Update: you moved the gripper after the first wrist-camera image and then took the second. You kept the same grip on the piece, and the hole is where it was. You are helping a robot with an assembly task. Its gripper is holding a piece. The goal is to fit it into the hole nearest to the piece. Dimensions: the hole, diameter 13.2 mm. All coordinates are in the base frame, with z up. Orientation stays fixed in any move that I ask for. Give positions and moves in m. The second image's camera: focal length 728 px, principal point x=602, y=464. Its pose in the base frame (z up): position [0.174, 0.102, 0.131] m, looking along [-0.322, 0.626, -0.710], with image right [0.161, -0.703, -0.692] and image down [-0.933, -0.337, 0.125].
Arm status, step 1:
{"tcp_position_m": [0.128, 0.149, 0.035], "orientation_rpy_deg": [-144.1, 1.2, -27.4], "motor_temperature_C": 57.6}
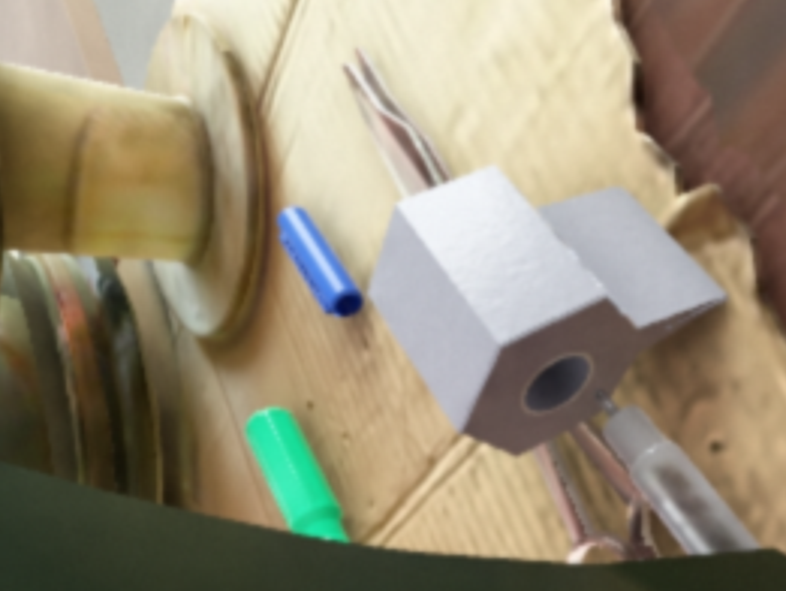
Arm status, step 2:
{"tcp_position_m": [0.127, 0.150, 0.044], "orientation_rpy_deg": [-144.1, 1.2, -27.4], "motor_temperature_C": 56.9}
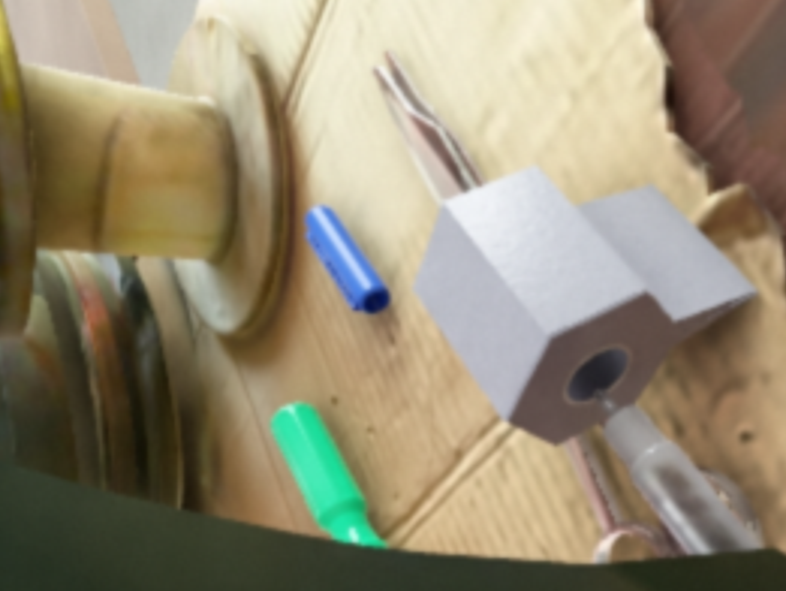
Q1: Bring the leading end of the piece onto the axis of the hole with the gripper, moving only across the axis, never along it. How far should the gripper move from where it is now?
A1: [-0.001, 0.000, -0.005]
